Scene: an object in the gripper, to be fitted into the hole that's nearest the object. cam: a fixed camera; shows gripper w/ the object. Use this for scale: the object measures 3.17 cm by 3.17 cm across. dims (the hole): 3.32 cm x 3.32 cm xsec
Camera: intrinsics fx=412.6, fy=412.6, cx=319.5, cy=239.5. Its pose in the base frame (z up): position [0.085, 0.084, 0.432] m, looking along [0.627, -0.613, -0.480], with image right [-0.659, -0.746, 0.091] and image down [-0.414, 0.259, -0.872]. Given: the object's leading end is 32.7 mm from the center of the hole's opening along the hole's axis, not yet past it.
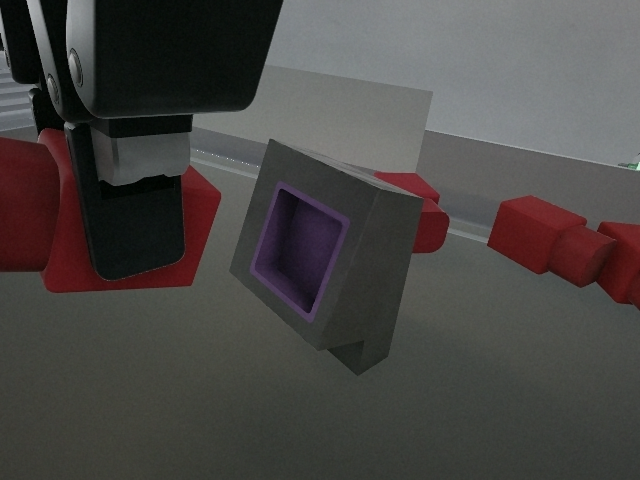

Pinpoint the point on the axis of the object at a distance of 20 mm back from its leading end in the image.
(117,212)

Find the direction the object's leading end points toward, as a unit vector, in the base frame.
[-0.01, -0.95, -0.32]

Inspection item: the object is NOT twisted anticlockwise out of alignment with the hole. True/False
True

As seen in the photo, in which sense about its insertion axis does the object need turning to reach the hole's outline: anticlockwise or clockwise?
anticlockwise

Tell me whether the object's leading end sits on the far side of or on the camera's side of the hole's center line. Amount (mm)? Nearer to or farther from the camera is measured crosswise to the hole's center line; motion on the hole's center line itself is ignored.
17 mm to the far side

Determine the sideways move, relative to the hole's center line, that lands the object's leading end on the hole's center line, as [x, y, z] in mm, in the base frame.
[-18.4, 0.4, -1.2]

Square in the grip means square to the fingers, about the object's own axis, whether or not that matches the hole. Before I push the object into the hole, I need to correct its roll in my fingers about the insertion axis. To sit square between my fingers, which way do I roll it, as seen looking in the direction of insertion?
Counterclockwise

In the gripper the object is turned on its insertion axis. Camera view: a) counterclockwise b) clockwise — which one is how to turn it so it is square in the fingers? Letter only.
a

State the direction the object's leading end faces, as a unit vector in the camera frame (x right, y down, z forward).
[0.69, 0.03, 0.73]

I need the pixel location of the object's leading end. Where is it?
(184,217)

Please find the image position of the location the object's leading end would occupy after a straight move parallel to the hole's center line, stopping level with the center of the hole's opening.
(264,224)

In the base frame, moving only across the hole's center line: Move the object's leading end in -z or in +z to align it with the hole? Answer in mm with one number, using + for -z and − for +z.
1

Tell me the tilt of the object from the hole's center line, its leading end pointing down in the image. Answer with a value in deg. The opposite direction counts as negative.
0

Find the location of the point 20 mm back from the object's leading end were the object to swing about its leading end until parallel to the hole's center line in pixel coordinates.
(118,212)

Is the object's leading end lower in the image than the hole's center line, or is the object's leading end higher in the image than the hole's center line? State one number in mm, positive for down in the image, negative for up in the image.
-8

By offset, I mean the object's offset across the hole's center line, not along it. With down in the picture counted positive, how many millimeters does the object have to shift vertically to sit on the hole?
8 mm

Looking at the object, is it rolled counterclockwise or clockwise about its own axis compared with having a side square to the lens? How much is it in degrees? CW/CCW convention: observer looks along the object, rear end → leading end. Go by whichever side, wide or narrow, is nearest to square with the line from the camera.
25° clockwise

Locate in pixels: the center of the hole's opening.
(294,248)
